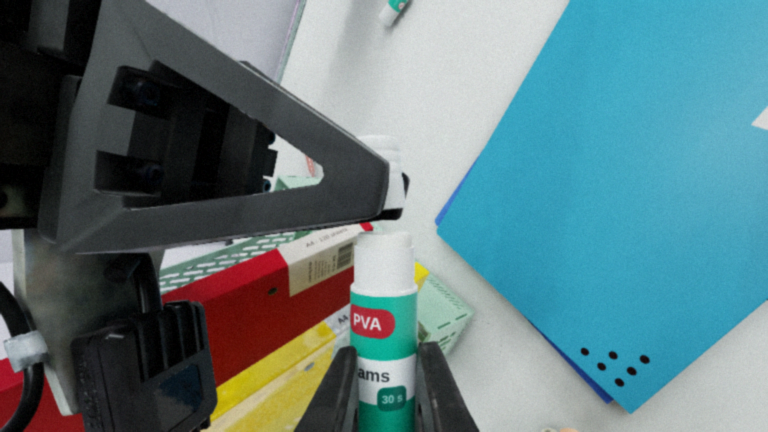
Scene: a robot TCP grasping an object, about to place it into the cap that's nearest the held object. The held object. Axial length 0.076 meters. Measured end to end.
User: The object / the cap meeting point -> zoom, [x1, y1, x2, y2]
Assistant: [260, 142, 550, 432]
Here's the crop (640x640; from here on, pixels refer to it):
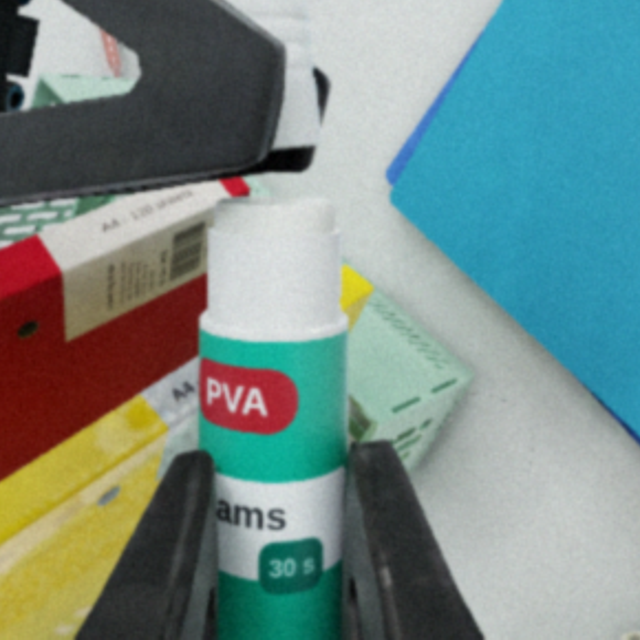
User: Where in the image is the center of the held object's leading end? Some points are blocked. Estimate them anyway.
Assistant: (274, 198)
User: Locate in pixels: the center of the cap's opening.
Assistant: (248, 152)
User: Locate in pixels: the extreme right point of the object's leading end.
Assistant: (335, 199)
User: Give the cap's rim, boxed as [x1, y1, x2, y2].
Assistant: [181, 144, 313, 159]
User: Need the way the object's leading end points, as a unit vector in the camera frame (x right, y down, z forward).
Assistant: [0.01, -1.00, -0.01]
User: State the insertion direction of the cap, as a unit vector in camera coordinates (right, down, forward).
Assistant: [-0.11, -0.99, 0.00]
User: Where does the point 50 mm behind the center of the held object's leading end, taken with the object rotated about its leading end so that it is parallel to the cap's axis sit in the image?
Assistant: (315, 580)
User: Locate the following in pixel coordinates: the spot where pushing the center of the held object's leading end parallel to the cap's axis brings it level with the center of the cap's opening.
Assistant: (269, 149)
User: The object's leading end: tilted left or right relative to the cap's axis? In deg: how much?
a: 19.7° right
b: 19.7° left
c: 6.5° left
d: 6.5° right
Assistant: d
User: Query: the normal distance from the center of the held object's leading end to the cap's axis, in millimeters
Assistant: 3.3 mm
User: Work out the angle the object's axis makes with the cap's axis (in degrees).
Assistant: 6.5°
